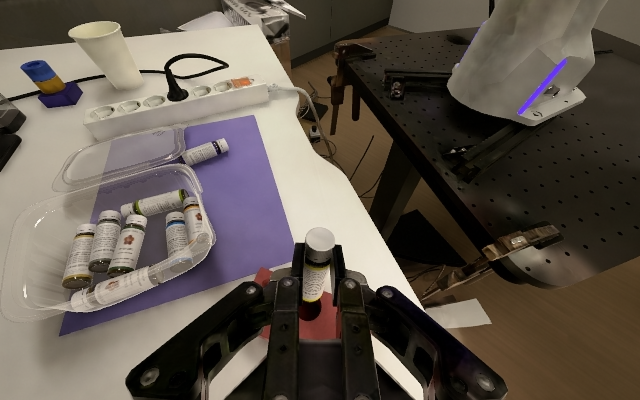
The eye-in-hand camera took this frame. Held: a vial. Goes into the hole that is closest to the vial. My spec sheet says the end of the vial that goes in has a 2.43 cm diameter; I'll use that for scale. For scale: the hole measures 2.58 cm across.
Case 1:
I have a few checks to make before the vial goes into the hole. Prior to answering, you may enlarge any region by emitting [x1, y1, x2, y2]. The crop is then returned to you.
[240, 240, 370, 370]
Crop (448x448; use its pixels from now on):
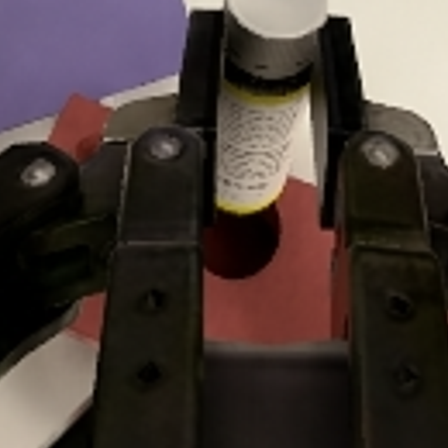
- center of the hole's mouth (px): [235, 228]
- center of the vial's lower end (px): [240, 172]
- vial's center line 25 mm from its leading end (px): [250, 126]
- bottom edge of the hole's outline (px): [234, 280]
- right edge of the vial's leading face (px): [284, 175]
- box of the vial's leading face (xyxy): [196, 131, 284, 217]
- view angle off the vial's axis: 26°
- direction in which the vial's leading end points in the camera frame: [-0.12, 0.72, 0.69]
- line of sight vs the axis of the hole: 13°
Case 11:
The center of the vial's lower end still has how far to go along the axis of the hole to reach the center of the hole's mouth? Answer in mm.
Hard to tell from nearly end-on: probably 11 to 37 mm. A look from the side would help.
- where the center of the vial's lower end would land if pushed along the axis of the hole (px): [241, 193]
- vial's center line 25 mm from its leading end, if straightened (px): [239, 142]
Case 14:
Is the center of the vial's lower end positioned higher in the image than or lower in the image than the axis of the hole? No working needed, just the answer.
higher
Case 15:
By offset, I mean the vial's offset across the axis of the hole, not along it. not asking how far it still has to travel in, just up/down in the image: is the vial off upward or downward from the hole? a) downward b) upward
b
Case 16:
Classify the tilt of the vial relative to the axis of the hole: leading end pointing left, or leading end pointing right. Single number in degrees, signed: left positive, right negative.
6
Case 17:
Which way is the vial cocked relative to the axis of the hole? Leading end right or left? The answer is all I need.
left
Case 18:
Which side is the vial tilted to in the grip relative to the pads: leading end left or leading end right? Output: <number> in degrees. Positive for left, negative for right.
4
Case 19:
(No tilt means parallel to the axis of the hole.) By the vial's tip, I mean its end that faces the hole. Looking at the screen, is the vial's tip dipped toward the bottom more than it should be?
Yes
